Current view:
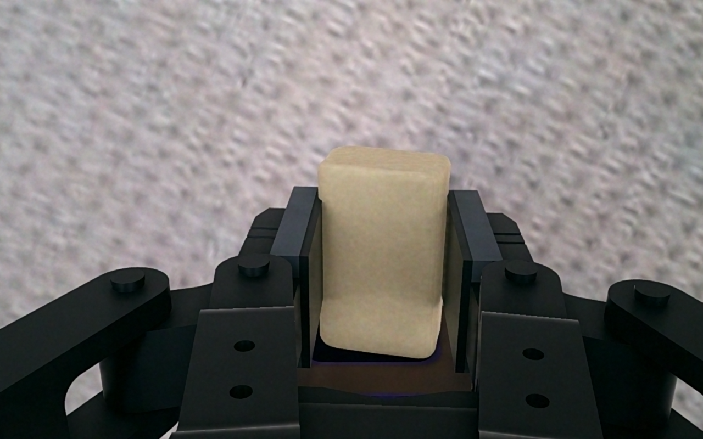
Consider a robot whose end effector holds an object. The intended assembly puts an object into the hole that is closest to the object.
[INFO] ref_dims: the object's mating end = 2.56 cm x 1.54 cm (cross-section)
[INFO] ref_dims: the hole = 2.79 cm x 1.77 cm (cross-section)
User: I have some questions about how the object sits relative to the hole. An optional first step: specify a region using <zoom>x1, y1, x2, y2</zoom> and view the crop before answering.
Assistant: <zoom>230, 110, 540, 420</zoom>
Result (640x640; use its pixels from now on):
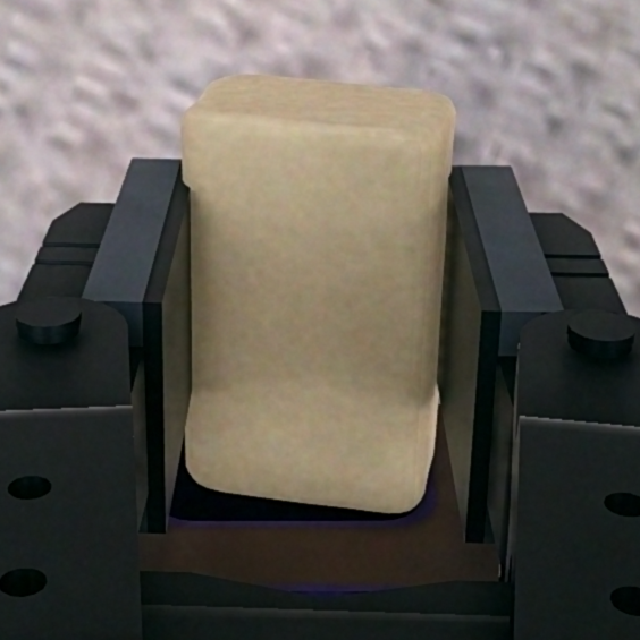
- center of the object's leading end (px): (310, 469)
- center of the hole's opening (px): (288, 474)
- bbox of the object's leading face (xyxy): [188, 423, 432, 520]
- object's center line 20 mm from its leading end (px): (314, 302)

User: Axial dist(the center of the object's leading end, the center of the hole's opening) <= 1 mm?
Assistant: yes
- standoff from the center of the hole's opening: 0.8 mm
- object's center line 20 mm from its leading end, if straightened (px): (310, 301)
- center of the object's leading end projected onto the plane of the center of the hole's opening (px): (310, 476)

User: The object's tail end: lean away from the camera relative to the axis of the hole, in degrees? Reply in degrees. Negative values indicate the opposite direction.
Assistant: -1

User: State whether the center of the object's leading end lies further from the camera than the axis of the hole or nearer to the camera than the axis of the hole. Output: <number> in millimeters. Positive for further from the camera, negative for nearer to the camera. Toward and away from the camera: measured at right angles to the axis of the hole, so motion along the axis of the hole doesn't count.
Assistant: -0.3

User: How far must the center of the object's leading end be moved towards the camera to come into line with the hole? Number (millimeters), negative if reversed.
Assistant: -0.3

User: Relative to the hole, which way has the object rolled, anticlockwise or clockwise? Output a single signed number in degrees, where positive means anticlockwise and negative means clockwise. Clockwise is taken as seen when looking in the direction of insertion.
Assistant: -12

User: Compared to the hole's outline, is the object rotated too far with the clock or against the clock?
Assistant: with

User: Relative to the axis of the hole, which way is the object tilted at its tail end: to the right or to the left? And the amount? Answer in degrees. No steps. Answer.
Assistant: right, 1 deg

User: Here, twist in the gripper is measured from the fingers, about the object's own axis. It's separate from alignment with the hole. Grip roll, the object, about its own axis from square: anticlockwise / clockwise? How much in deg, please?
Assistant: clockwise, 11 deg
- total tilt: 2 deg
